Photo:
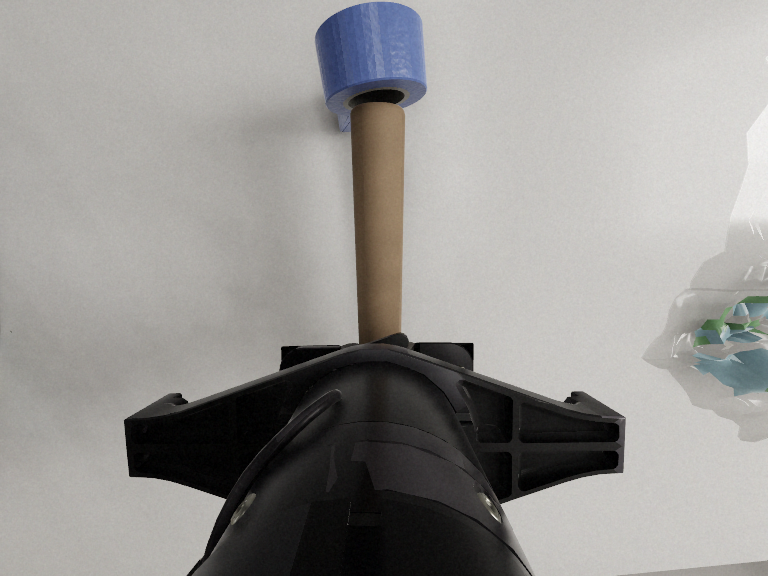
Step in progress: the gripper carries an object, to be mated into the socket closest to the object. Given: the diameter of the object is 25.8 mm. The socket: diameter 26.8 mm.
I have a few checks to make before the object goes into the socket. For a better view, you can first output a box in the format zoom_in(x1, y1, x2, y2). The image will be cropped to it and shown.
zoom_in(240, 50, 480, 290)
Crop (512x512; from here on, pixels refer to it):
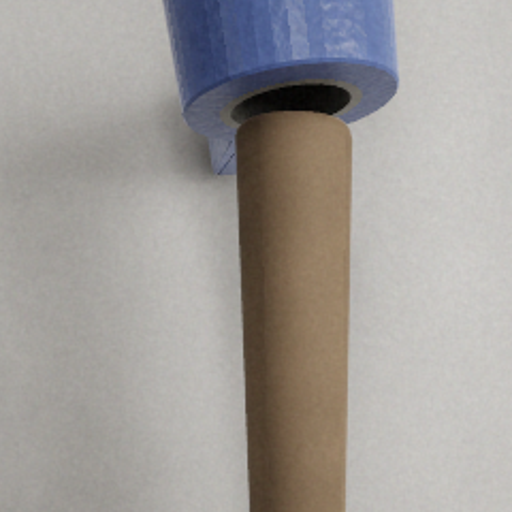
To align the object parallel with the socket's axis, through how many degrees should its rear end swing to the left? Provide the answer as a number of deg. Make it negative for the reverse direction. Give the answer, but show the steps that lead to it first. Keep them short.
Leading end at [293, 125]
50 mm back along its center line: [296, 359]
If it were straight, that would be at [322, 357]
The difference has a component of 26.1 px to the left
At about 4.06 px/mm, that's 26.1 / 4.06 = 6.4 mm
Its rear end leans asin(6.4 / 50) = 7° that way, so its leading end points to the right
Answer: -7
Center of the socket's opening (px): [290, 108]
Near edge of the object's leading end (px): [291, 106]
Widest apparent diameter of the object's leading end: 115 px
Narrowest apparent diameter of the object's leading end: 34 px
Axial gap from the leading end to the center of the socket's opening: 4.2 mm
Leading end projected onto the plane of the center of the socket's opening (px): [291, 103]
